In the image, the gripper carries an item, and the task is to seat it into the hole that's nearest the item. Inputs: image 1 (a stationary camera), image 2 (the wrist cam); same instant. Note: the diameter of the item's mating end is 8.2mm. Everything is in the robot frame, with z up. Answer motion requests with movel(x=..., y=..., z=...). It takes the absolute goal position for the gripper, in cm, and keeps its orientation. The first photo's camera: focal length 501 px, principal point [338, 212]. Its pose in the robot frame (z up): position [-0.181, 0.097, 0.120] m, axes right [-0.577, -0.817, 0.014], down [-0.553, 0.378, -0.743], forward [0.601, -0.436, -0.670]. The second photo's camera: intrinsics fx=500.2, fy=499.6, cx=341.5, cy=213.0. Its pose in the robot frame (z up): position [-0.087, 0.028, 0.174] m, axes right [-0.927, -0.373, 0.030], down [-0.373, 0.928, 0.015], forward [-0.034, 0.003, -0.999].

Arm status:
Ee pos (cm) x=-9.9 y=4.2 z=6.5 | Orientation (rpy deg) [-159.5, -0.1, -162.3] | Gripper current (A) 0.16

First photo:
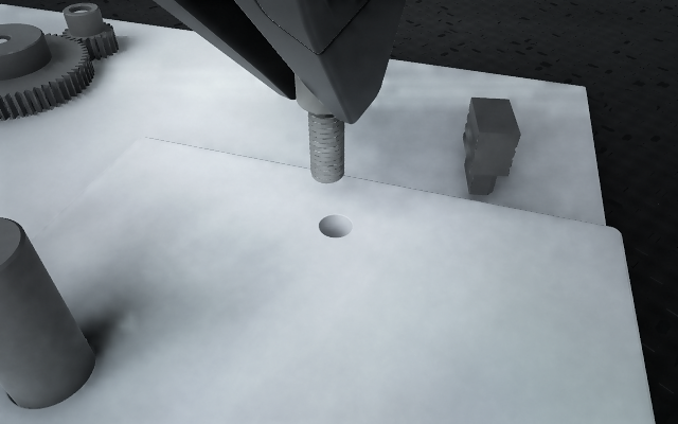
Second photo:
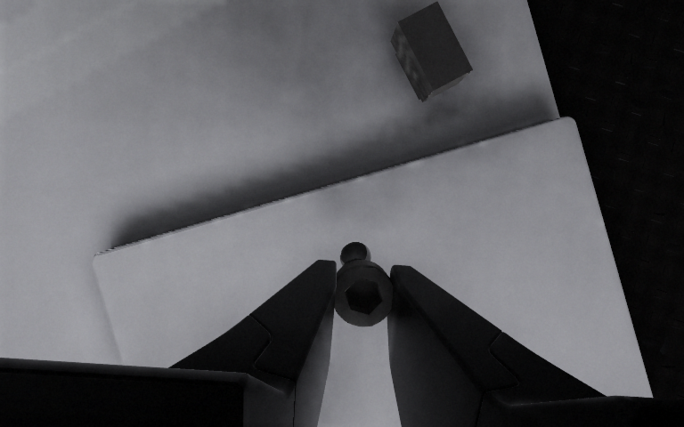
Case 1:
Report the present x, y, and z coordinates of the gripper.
x=-9.9 y=4.2 z=6.5
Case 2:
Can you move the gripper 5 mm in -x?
movel(x=-10.4, y=4.2, z=6.5)
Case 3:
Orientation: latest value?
[-159.5, -0.1, -162.3]
